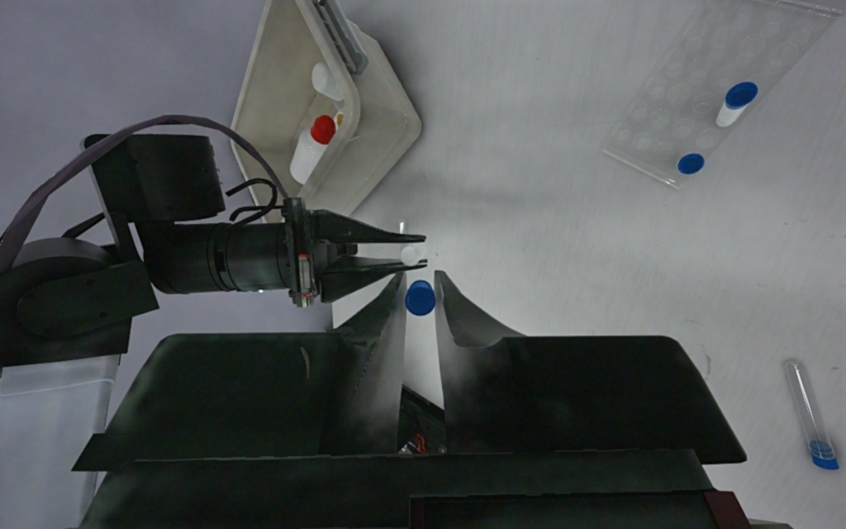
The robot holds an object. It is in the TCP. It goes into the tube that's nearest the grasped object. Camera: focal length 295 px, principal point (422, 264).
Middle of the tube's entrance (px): (410, 255)
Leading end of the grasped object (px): (420, 290)
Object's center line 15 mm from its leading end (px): (420, 300)
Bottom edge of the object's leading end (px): (420, 301)
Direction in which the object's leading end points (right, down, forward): [0.01, -0.20, 0.98]
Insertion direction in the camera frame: [0.07, -0.10, 0.99]
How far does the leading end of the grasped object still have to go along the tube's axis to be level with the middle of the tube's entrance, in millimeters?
Can't tell exactly when looking along the axis: probably 32 to 50 mm. A side view would help.
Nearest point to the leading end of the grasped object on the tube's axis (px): (401, 261)
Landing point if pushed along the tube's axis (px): (425, 279)
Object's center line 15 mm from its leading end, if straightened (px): (417, 296)
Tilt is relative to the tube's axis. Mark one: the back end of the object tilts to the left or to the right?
right
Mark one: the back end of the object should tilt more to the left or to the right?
left
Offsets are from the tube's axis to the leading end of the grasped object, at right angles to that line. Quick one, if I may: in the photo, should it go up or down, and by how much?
Up, 14 mm
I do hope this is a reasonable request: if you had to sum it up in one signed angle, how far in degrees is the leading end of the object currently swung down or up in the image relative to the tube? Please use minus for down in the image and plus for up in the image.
+6°
